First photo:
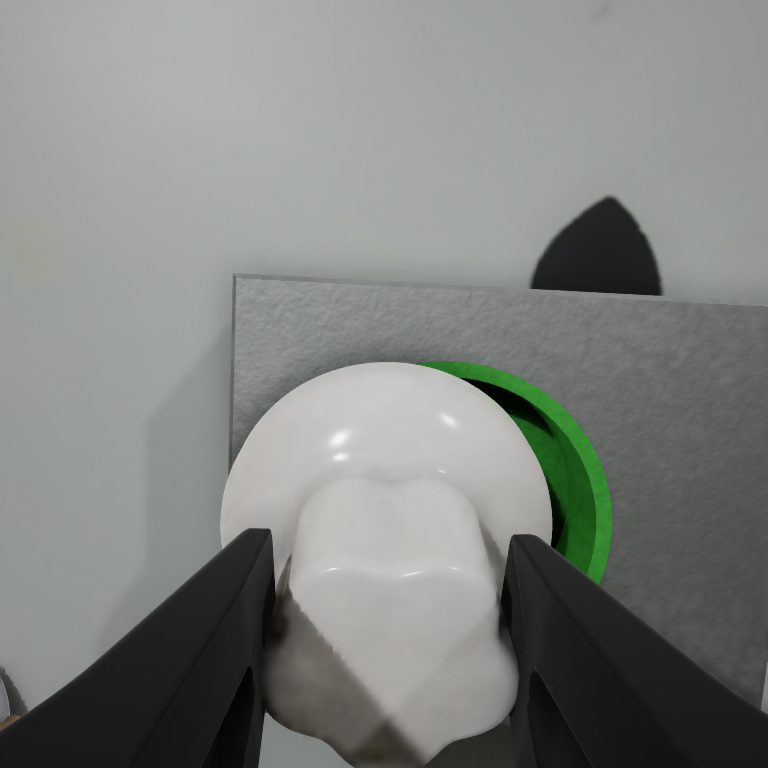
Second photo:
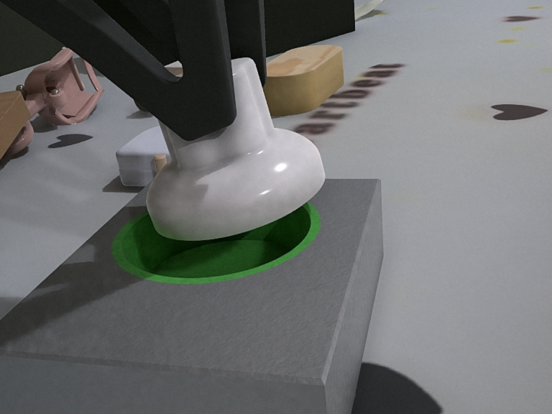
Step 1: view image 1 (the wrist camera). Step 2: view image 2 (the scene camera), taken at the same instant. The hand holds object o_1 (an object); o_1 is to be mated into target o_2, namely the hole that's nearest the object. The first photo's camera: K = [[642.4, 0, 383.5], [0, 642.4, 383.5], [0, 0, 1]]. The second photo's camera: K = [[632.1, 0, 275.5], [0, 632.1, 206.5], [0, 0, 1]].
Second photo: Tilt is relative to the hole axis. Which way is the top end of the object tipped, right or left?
It's tipped left.
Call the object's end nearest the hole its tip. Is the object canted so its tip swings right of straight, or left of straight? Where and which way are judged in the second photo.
Right
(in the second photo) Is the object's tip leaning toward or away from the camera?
It's leaning toward the camera.
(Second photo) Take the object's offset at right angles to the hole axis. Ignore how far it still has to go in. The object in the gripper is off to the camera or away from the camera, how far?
Away from the camera, 7.6 mm.
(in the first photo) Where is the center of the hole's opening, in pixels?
(443, 528)
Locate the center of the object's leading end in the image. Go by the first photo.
(386, 511)
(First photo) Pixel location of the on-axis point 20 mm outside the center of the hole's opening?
(455, 579)
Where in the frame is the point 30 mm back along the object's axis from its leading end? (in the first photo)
(388, 635)
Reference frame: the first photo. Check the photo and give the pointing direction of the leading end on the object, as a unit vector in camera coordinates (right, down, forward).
[-0.01, -0.29, 0.96]
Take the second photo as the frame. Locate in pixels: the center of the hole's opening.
(216, 228)
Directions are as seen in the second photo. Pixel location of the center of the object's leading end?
(239, 197)
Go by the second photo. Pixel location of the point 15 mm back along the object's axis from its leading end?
(223, 148)
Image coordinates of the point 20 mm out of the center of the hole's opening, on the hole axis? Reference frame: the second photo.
(206, 160)
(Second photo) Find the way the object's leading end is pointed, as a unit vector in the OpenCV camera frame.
[0.26, 0.89, 0.38]
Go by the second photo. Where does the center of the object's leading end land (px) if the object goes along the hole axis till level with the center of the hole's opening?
(241, 213)
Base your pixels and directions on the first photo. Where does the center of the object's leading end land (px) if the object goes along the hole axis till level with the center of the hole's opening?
(386, 501)
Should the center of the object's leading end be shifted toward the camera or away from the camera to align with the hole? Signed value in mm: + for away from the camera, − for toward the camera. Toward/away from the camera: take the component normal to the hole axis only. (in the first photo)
5.7
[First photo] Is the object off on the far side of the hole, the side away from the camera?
No
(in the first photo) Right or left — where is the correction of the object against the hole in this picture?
Right
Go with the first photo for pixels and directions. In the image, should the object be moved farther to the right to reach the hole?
Yes
